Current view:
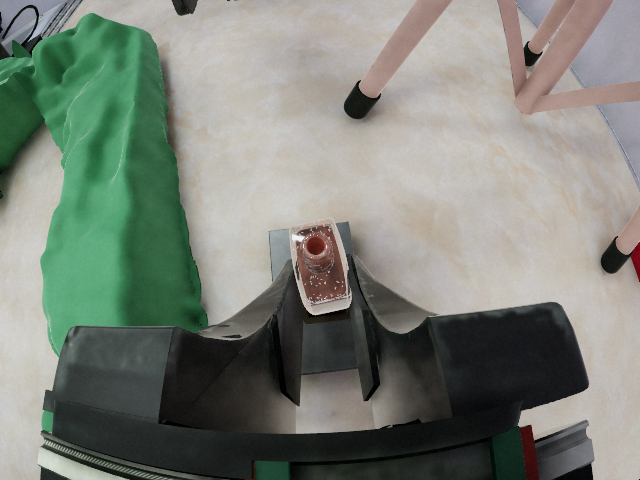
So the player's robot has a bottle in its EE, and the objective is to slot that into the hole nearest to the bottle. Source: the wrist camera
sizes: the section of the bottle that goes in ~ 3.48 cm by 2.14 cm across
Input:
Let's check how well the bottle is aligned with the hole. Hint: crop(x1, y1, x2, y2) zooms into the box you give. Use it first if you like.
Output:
crop(240, 210, 400, 370)
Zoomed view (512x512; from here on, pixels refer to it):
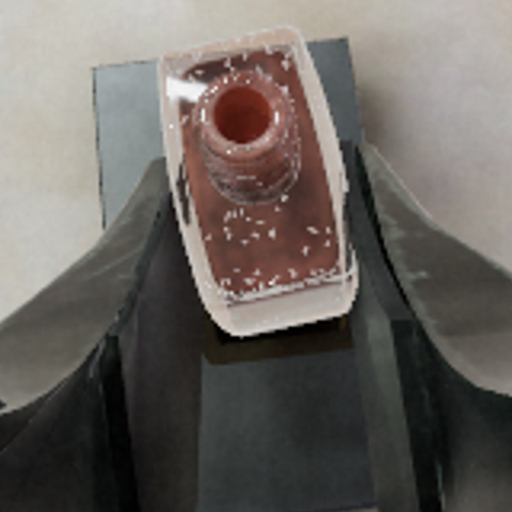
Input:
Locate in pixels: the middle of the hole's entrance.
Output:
(267, 223)
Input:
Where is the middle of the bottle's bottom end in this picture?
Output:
(269, 223)
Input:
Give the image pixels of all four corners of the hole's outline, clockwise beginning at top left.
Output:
(183, 123), (324, 107), (356, 328), (206, 346)
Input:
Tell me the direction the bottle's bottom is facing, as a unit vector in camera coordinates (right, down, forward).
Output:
[0.08, 0.39, 0.92]
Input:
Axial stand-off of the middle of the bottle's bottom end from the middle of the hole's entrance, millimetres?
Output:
Hard to tell when looking along the axis: roughly 0 to 15 mm. A look from the side would help.
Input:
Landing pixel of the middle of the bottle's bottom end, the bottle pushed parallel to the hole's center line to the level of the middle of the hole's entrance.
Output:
(270, 235)
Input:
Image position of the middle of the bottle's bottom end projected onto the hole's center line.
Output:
(266, 211)
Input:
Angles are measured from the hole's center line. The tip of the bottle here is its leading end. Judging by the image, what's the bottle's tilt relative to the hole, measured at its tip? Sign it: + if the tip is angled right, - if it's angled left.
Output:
3.3°
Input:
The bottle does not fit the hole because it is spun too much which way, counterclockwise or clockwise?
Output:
counterclockwise
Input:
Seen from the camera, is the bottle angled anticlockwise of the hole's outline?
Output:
Yes
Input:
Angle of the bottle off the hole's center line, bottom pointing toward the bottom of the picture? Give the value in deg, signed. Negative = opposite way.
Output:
+3.1
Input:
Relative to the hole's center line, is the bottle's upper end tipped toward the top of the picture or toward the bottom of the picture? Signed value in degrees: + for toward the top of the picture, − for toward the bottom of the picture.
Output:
+3.1
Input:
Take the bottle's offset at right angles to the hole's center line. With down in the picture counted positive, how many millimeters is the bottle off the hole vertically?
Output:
1.9 mm
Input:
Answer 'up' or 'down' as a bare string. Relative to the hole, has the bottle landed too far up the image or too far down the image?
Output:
down
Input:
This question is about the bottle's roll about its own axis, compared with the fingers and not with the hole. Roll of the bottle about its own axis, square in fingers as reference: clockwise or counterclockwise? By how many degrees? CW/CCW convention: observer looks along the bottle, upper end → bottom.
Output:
8.1 deg counterclockwise
